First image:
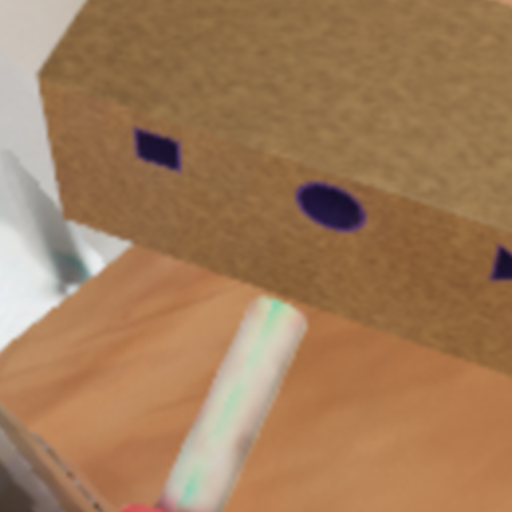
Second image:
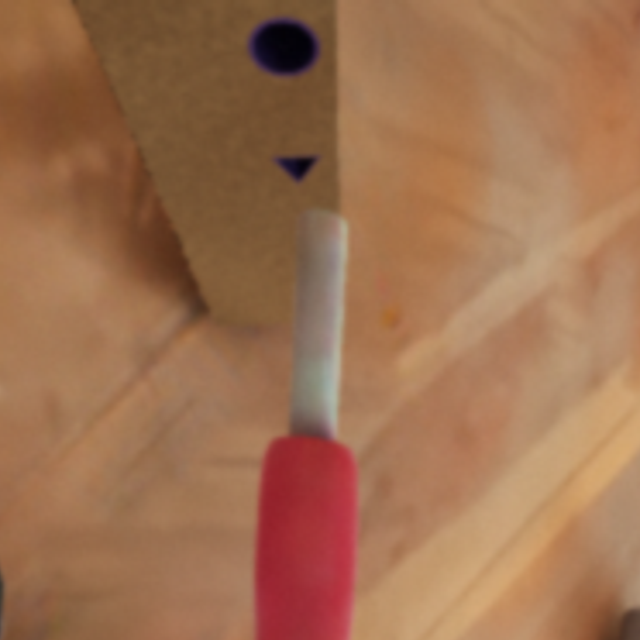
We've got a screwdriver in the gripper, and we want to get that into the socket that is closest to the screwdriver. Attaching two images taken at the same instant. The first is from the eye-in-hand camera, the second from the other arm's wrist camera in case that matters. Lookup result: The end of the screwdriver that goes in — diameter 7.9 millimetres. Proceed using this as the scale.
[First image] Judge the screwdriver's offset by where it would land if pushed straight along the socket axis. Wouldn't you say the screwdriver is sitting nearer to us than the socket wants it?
Yes

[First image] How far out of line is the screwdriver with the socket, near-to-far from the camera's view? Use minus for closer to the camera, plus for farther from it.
-3.8 mm

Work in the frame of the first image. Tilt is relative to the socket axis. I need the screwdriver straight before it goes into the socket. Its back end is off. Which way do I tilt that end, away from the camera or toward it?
Toward the camera.

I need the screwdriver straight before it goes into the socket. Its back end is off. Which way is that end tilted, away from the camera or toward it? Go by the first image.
Away from the camera.

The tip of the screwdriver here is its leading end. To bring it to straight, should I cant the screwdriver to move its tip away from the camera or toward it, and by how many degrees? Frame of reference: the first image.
Tip away from the camera, 8°
